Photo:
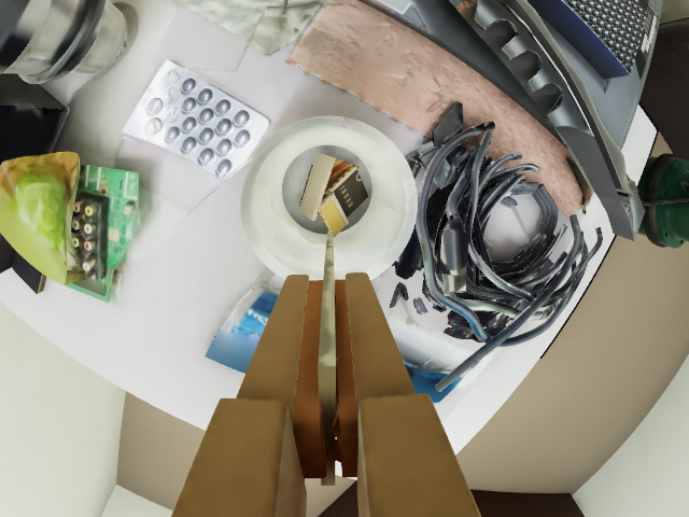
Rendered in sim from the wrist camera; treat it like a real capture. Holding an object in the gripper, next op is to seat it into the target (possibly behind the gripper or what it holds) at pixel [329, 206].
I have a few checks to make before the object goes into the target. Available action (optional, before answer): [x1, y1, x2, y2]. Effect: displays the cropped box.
[200, 0, 530, 330]
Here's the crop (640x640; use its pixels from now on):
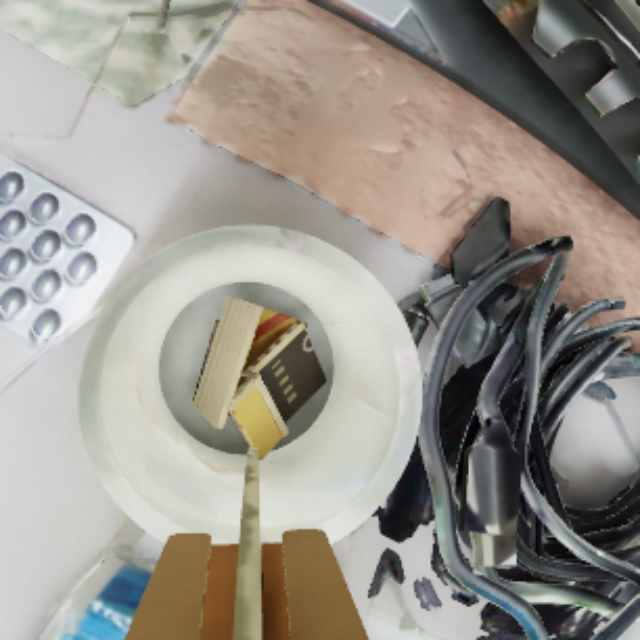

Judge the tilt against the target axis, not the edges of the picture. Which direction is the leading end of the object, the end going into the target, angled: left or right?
right

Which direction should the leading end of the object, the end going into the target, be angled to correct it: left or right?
left

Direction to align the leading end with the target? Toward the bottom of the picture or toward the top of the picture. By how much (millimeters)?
Up, 8.5 mm

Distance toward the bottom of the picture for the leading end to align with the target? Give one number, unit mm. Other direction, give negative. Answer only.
-8.5

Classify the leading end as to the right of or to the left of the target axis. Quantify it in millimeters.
Right, 0.2 mm

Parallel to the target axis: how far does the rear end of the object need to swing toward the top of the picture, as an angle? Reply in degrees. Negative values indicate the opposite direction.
-1
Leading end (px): x=253, y=449
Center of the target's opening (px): x=250, y=400
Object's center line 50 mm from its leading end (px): x=251, y=520
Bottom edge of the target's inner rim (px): x=252, y=560
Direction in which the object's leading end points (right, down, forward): [-0.04, -0.28, 0.96]

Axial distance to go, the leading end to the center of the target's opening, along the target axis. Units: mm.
Unclear when looking along the axis: about 7 to 23 mm. A side view would settle it.
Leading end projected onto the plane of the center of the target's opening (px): x=251, y=436
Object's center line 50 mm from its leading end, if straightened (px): x=261, y=527
